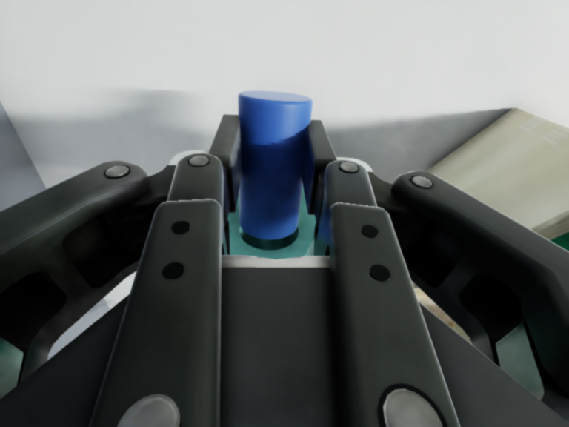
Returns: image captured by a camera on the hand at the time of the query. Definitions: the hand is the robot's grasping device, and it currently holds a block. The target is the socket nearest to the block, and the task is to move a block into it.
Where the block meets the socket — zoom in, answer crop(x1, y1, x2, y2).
crop(80, 60, 360, 340)
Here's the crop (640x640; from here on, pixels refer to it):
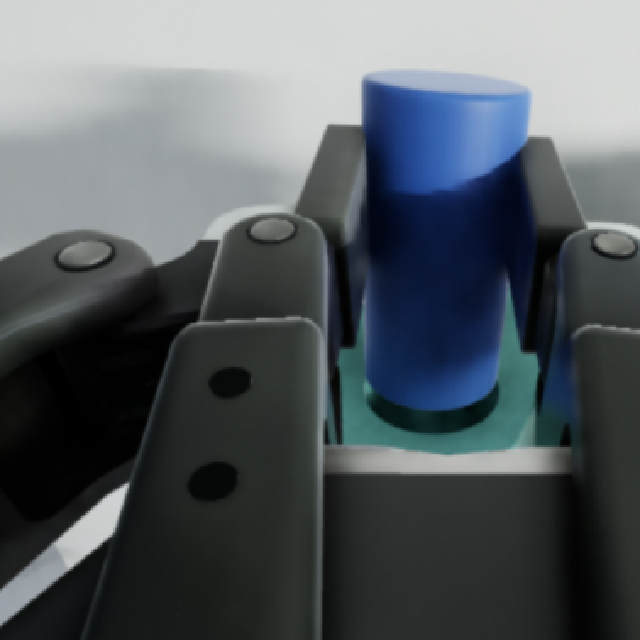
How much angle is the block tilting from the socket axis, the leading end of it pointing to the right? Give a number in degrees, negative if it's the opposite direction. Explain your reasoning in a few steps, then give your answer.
Leading end at (431, 372)
50 mm back along its center line: (444, 141)
If it were straight, that would be at (439, 146)
The difference has a component of 5.2 px to the right
At about 5.64 px/mm, that's 5.2 / 5.64 = 0.9 mm
Its rear end leans asin(0.9 / 50) = 1° that way, so its leading end points to the left
=> -1
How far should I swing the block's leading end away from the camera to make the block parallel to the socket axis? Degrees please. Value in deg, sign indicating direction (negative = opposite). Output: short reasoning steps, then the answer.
If it were straight, the block would be seen about 52° from end-on
It's seen about 57° from end-on
Its rear end leans 57 - 52 = 5° further from the camera, so its leading end points nearer to the camera
=> +5
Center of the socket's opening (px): (432, 387)
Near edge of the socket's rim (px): (430, 434)
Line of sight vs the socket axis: 51 degrees
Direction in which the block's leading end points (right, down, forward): [-0.08, 0.85, 0.51]
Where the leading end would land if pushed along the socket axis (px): (430, 386)
